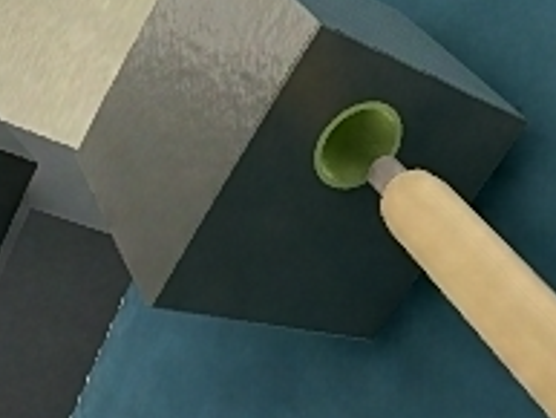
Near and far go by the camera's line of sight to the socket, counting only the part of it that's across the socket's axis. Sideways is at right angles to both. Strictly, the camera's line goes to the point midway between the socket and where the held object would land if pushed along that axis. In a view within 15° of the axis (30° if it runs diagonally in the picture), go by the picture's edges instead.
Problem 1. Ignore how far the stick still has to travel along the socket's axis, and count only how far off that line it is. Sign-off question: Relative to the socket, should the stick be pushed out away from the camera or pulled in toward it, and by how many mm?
In toward the camera, 2.4 mm

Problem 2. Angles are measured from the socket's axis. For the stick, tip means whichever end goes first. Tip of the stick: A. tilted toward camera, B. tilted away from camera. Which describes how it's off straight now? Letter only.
A

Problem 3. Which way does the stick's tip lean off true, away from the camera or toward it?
Toward
